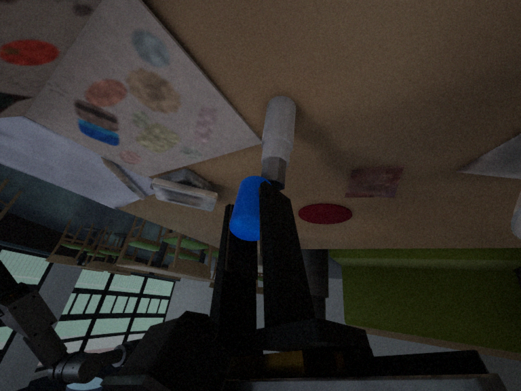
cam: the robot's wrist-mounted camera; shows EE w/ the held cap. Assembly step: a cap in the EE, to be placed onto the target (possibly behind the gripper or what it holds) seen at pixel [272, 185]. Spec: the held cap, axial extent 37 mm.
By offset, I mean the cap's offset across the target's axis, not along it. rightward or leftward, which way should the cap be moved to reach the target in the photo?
rightward
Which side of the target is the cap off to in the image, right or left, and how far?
Left, 11.3 mm
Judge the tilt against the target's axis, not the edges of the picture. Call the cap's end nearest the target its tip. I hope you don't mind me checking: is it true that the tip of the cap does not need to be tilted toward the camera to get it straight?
No
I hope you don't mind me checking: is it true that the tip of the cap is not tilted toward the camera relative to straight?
Yes
